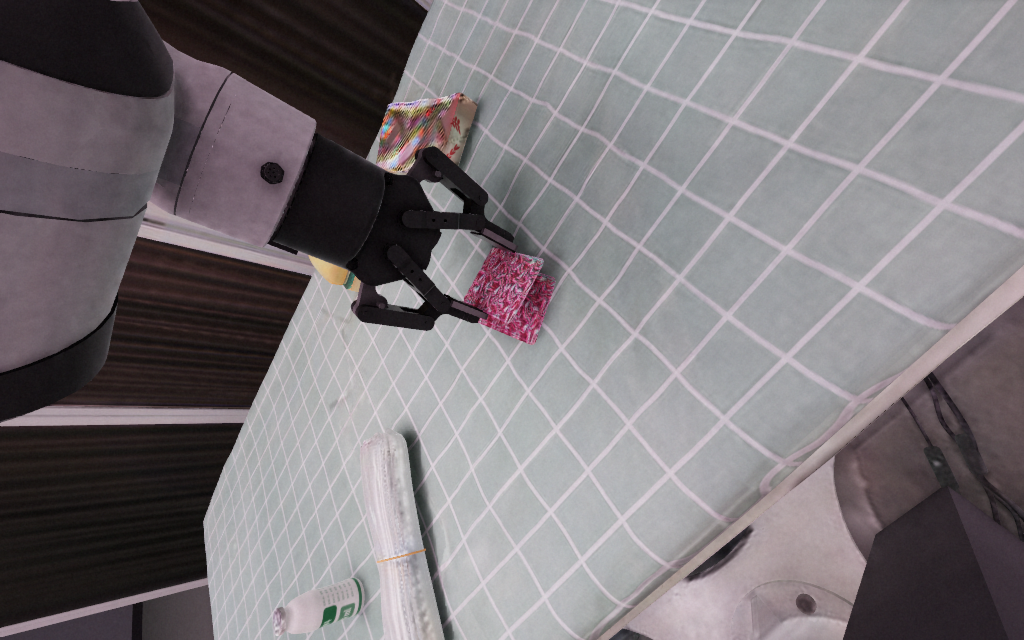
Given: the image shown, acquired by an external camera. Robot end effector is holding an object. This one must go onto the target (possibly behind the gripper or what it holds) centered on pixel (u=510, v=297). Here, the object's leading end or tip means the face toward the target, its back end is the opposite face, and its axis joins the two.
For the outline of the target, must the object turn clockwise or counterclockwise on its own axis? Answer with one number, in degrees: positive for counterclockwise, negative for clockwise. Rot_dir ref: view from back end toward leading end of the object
0.3
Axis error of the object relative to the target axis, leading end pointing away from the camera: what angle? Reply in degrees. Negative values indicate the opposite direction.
-10.9
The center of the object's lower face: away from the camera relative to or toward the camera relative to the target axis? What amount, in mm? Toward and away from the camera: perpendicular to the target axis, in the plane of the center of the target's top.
0.4 mm toward
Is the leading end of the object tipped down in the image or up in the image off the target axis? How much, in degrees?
15.7° down
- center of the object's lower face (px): (494, 293)
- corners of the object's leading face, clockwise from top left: (482, 267), (533, 284), (509, 325), (462, 300)
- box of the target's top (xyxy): [470, 256, 557, 345]
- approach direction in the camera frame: [0.68, 0.15, 0.72]
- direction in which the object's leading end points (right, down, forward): [0.70, 0.44, 0.57]
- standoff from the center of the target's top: 19.4 mm
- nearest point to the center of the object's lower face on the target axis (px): (494, 293)
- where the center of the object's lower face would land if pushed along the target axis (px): (510, 297)
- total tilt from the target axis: 19.0°
